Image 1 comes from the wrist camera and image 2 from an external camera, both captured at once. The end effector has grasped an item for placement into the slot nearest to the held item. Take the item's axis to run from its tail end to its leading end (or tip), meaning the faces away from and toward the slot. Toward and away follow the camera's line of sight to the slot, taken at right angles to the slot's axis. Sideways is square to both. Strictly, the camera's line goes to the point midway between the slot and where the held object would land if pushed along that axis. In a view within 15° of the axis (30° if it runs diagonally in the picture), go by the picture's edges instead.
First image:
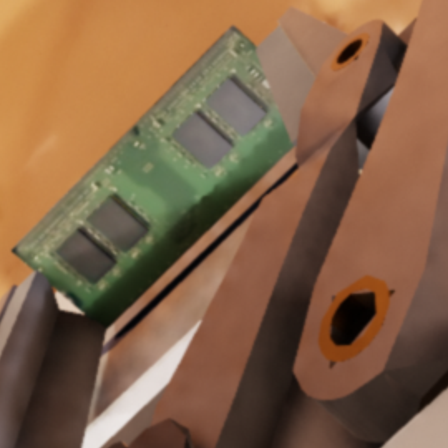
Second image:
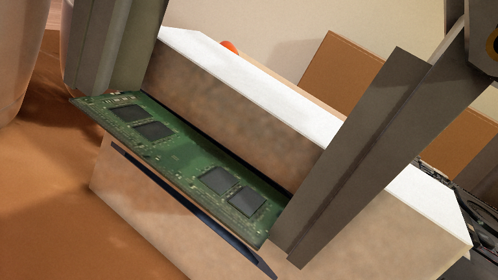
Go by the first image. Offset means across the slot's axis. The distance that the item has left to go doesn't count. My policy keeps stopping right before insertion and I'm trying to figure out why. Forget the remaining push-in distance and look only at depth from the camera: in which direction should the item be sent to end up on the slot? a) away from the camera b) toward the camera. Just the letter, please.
a
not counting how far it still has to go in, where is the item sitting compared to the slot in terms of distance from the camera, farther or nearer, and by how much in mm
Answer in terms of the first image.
nearer, 2 mm
